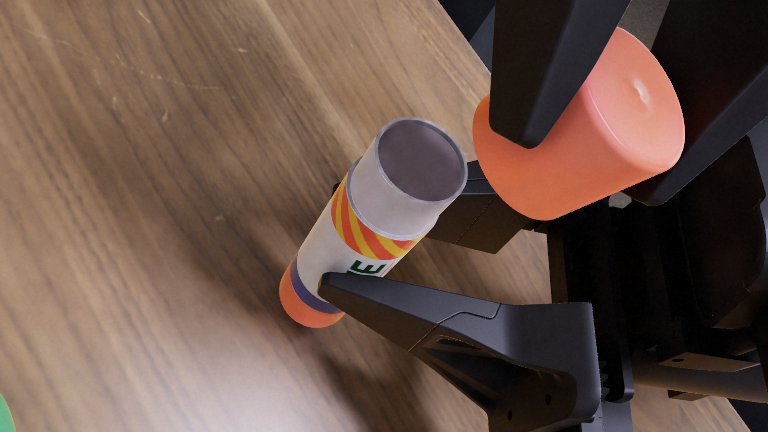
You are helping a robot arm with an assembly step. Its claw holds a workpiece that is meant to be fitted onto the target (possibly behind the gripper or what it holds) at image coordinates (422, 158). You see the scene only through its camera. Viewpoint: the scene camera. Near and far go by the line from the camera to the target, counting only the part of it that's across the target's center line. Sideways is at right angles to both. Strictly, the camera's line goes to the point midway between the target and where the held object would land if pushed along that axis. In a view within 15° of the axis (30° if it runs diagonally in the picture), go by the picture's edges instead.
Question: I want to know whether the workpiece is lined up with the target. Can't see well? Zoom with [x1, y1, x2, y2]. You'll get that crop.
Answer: [280, 0, 700, 420]
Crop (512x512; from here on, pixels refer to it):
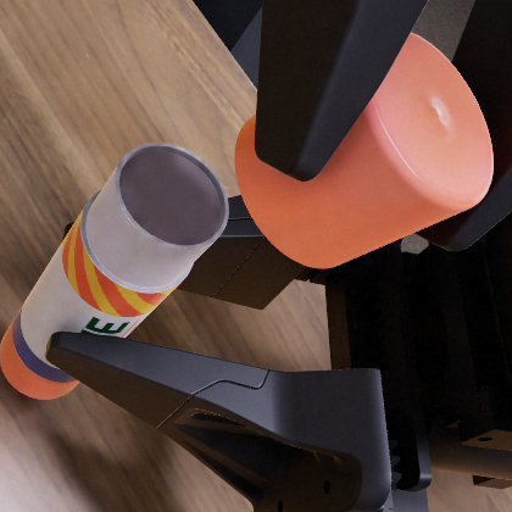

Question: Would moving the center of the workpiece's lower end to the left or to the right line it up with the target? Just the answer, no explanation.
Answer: Left

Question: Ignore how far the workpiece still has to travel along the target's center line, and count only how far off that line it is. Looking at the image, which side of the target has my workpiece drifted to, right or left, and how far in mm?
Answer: Right, 15.7 mm

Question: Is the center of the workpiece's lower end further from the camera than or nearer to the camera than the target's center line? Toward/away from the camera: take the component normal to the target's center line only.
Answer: Nearer

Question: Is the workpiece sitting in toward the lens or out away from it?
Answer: in

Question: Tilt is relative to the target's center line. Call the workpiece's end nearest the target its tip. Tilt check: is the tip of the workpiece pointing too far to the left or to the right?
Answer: left

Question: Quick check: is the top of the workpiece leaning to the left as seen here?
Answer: No.

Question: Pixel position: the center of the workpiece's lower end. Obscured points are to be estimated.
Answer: (300, 187)

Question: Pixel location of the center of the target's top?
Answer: (173, 193)

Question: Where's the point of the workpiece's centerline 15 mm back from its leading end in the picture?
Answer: (375, 145)

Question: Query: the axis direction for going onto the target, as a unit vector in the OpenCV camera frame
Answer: [-0.36, 0.44, 0.82]

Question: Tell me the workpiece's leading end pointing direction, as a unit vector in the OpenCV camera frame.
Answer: [-0.54, 0.32, 0.78]

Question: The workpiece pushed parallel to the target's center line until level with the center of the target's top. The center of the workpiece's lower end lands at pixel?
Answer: (217, 265)
